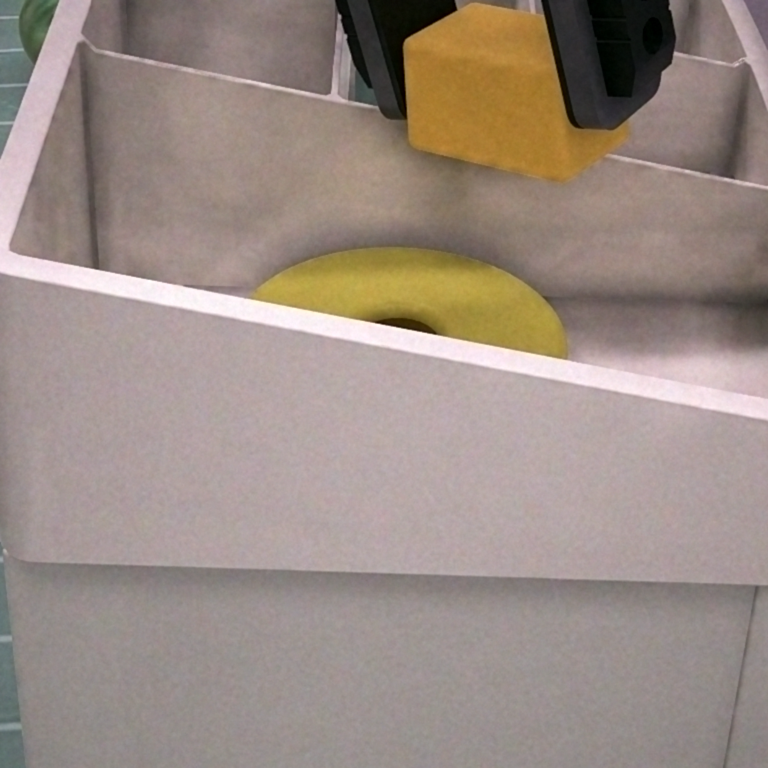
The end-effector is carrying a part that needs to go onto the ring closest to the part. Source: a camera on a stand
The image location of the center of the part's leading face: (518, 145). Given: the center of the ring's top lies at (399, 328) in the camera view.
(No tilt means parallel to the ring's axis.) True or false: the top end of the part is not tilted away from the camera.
False
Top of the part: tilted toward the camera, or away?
Away
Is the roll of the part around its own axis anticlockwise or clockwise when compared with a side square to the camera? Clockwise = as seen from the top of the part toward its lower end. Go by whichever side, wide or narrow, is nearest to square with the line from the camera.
Clockwise
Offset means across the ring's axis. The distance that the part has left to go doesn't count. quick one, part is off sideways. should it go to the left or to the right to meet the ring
to the left
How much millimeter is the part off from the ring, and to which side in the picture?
21 mm to the right
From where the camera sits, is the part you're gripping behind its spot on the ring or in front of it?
Behind
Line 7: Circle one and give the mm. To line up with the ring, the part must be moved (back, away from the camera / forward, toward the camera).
Forward, toward the camera, 15 mm
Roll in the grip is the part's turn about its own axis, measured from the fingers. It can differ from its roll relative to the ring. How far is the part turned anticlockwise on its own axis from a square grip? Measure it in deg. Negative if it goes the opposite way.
2
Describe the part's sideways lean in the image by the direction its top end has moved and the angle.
Left, 5°
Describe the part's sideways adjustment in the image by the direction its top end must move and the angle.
Right, 5°
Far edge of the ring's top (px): (408, 244)
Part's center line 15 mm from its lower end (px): (516, 71)
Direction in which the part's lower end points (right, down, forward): [0.06, 0.86, 0.51]
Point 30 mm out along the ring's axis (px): (405, 192)
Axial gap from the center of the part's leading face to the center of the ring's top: 33 mm
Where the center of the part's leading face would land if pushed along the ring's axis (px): (507, 292)
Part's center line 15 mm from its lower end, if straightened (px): (524, 73)
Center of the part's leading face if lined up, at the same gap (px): (405, 179)
